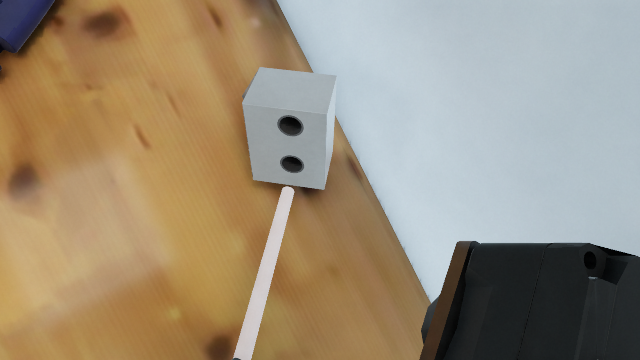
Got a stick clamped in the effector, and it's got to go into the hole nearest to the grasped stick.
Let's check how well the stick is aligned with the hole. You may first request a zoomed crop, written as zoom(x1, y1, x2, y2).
zoom(240, 110, 360, 230)
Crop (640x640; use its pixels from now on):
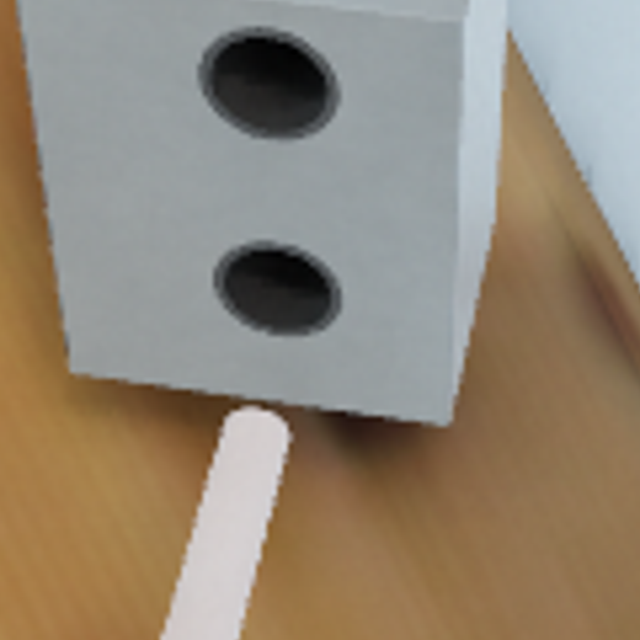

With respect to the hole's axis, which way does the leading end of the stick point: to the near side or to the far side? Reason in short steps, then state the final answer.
If it were straight, the stick would be seen about 50° from end-on
It's seen about 46° from end-on
Its rear end leans 50 - 46 = 4° to the near side, so its leading end points to the far side
Answer: Far side

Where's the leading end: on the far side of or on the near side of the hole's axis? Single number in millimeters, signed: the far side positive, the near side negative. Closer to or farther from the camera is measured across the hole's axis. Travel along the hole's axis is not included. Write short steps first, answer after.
Leading end at [257, 429], hole at [277, 290]
Gap along the axis ≈ 27.6 mm
Pushed straight in, it lands at [309, 255]
Its miss has a component of 42.7 px to the near side
Scale that way ≈ 5.91 px/mm
Offset = 42.7 / 5.91 = 7.2 mm
Answer: -7.2
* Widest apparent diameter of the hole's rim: 111 px
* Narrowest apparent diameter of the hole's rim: 76 px
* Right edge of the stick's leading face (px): [289, 438]
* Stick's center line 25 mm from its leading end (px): [209, 604]
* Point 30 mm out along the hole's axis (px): [219, 480]
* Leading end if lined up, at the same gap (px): [224, 463]
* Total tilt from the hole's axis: 4 degrees
